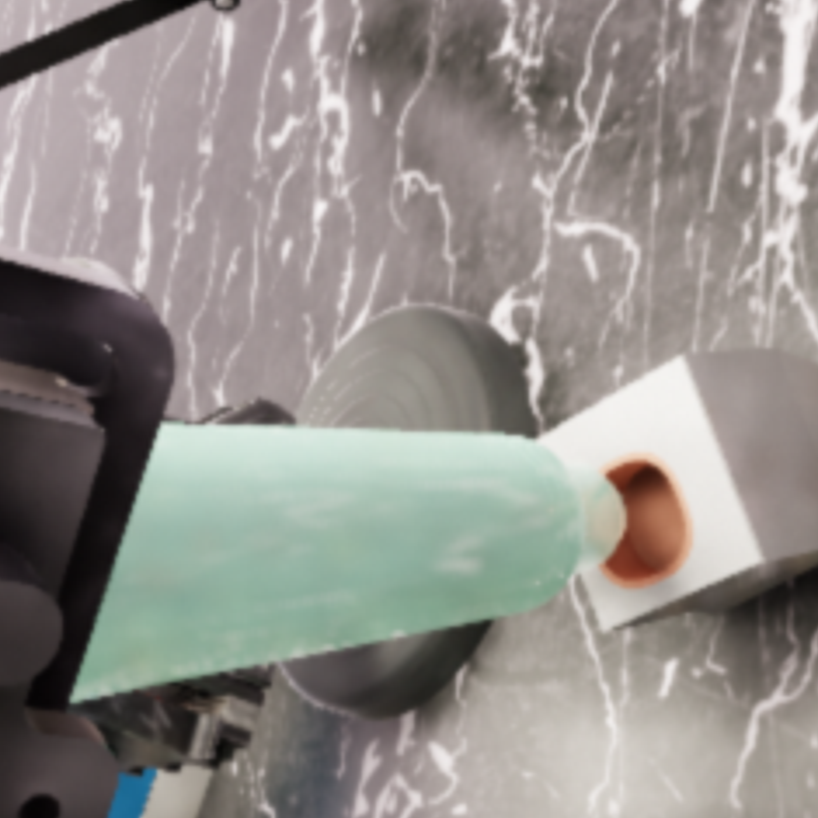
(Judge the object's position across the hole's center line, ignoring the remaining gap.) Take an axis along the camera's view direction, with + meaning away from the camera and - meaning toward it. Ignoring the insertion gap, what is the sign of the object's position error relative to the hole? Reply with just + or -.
+
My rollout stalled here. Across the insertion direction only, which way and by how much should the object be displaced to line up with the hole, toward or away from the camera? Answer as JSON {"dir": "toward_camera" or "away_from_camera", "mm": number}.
{"dir": "toward_camera", "mm": 8.6}
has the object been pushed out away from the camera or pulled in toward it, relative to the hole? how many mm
pushed out away from the camera, 8.6 mm
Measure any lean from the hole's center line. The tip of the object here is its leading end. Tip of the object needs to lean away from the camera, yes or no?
No
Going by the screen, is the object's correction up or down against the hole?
The correction is down on the screen.
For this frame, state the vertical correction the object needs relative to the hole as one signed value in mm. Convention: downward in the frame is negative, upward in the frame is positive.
-2.1 mm
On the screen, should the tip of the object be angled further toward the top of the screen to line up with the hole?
Yes
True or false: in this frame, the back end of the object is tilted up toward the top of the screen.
True
